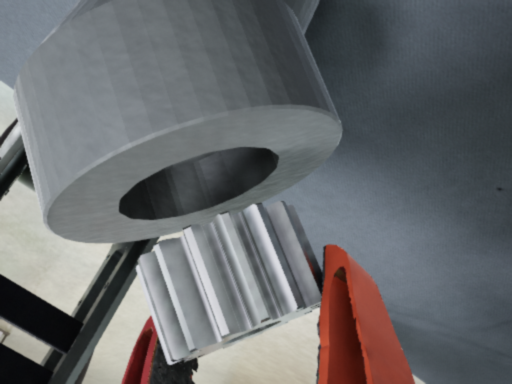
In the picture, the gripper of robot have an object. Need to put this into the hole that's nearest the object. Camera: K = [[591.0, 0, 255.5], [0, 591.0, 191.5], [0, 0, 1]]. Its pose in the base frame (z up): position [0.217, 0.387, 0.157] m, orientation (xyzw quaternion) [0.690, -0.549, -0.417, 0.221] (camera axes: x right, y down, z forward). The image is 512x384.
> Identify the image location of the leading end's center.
x=216, y=237

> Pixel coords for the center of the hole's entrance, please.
x=200, y=186

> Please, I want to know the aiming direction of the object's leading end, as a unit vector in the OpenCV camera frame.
[-0.36, -0.89, 0.27]

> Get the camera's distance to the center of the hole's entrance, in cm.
15.4 cm

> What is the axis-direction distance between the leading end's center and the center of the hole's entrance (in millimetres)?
14.1

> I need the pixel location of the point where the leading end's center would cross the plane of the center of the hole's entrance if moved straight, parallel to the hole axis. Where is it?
x=199, y=187

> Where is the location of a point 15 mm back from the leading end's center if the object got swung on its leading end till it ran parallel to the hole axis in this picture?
x=234, y=293

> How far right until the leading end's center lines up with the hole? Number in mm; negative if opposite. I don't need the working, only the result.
0.4

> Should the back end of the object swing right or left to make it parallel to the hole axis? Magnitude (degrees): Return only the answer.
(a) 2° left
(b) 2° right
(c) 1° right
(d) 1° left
a

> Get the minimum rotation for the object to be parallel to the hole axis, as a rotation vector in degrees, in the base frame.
[-2, 0, -1]

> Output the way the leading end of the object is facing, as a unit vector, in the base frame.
[0.27, 0.65, -0.71]
